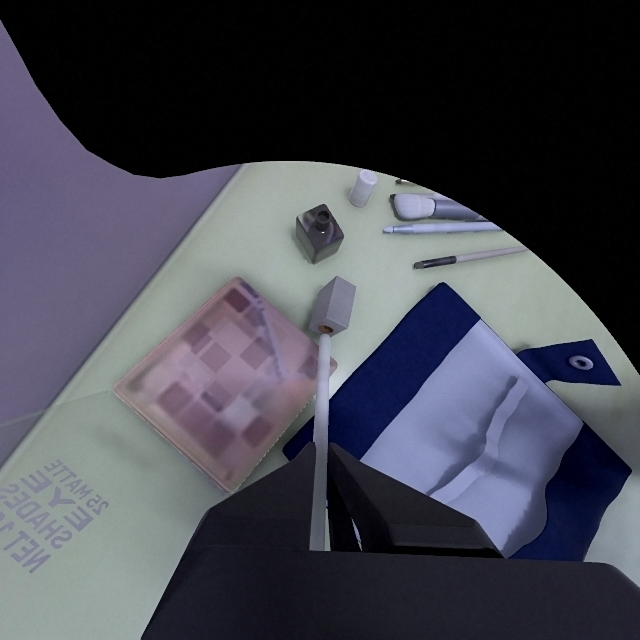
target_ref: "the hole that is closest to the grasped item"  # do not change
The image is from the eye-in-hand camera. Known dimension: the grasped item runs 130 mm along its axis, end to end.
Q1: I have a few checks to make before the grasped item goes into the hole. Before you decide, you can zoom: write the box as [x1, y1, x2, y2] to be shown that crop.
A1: [270, 300, 370, 400]
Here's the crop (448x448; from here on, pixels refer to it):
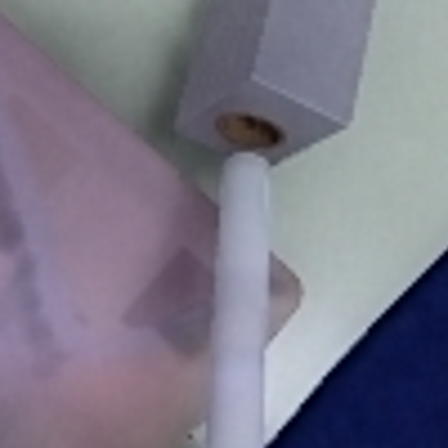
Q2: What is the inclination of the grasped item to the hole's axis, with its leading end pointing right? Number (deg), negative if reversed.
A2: -9
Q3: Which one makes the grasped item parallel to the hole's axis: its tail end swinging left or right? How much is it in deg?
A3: 9° left
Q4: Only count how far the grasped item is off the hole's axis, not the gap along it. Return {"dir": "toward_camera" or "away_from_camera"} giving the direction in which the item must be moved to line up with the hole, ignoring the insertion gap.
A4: {"dir": "toward_camera"}
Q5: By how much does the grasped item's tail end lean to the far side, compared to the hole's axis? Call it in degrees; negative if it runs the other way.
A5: -13
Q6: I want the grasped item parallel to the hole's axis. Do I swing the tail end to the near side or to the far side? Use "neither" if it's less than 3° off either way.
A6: far side
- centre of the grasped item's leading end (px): [247, 162]
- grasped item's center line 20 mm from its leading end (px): [241, 275]
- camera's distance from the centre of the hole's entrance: 16.2 cm
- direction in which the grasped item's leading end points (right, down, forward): [0.05, -0.75, 0.66]
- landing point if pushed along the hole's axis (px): [251, 142]
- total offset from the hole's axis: 3.6 mm
